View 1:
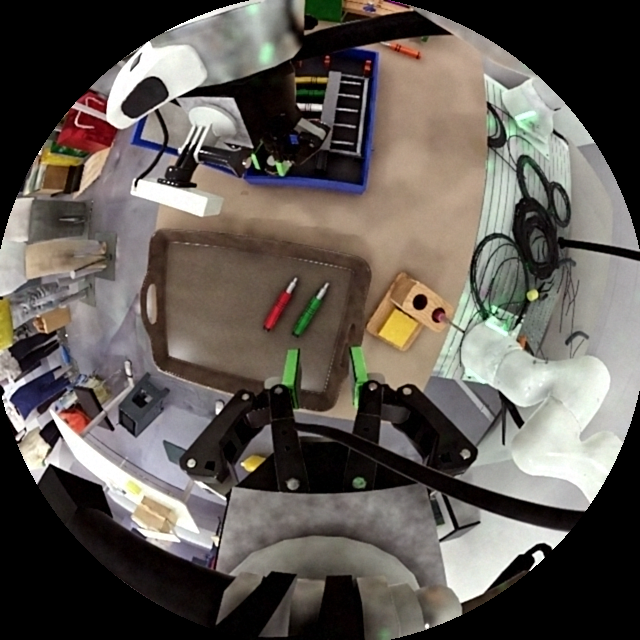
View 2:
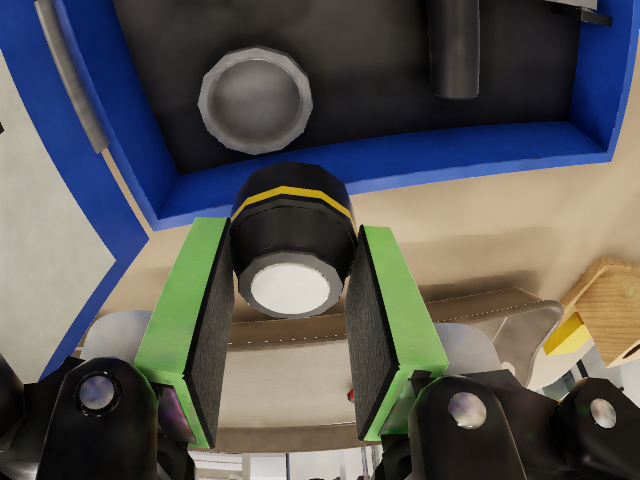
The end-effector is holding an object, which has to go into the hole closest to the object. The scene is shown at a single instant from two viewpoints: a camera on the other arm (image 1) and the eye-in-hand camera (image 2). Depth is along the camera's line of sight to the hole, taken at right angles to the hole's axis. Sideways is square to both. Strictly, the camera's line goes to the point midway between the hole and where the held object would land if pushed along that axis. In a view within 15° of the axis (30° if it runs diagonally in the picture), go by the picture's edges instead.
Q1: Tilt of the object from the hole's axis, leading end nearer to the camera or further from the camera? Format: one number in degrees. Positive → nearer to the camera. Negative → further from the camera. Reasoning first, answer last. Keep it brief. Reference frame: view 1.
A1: If it were straight, the object would be seen about 24° from end-on
It's seen about 25° from end-on
Its back end leans 25 - 24 = 1° further from the camera, so its leading end points nearer to the camera
Final answer: 1

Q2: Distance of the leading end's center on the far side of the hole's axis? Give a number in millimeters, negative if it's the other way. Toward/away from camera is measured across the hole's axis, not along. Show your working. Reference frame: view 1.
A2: View 1: leading end at (277, 166), hole at (277, 166)
View 2: leading end at (293, 211), hole at (254, 104)
Let g be the gap along the axis, d the offset away from view 1's camera, and s the offset to the right in view 1
s ≈ 0.0 mm
In view 1 it looks 0.3 mm out along the axis: 0.4 g + 0.92 d = 0.3
In view 2 it looks 21.2 mm out along the axis: 0.34 g - 0.36 d - 0.87 s = 21.2
Solving: g = 42.9 mm, d = -18.3 mm
Final answer: -18.3
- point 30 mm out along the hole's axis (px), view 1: (273, 160)
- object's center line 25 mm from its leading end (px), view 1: (272, 160)
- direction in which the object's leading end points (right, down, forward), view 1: [0.03, -0.30, 0.95]
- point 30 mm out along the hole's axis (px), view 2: (241, 142)
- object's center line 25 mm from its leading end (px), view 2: (290, 291)
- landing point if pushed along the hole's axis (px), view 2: (294, 137)
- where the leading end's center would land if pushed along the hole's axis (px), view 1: (282, 175)

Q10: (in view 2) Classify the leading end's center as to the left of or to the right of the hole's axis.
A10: right

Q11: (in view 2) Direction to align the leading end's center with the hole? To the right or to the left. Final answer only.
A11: left
